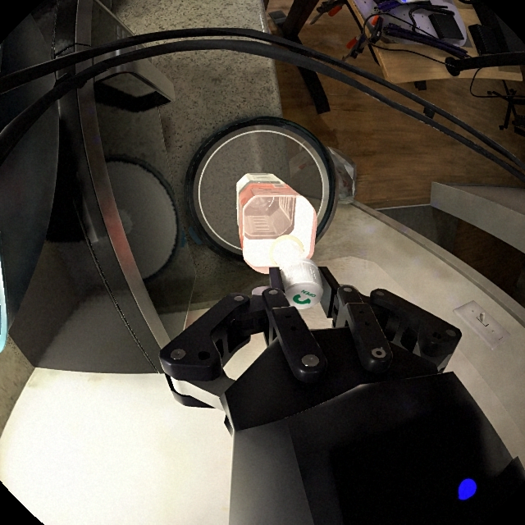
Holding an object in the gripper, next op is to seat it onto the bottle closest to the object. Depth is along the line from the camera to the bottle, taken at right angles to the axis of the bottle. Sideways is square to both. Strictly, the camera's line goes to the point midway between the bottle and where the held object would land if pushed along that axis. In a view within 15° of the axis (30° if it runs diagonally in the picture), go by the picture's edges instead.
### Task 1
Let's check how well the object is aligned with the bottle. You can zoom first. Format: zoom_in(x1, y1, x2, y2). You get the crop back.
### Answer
zoom_in(240, 210, 340, 310)
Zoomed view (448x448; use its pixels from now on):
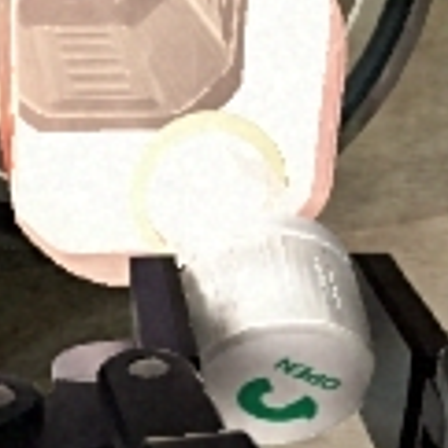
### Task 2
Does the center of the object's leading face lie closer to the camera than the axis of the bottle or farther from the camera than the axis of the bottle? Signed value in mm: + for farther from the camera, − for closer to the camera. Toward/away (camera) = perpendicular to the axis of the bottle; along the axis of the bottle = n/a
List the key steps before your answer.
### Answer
Leading end at (255, 280), bottle at (234, 239)
Gap along the axis ≈ 20.2 mm
Pushed straight on, it lands at (228, 225)
Its miss has a component of 14.7 px closer to the camera
Scale that way ≈ 4.78 px/mm
Offset = 14.7 / 4.78 = 3.1 mm
Final answer: -3.1
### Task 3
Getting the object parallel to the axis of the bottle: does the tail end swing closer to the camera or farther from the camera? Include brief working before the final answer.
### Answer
If it were straight, the object would be seen about 33° from end-on
It's seen about 46° from end-on
Its tail end leans 46 - 33 = 13° farther from the camera, so its leading end points closer to the camera
Final answer: Closer
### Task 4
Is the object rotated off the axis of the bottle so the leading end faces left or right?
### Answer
Right
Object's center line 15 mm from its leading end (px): (268, 349)
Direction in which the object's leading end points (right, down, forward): [-0.03, -0.68, 0.73]
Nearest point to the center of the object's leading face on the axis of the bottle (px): (261, 295)
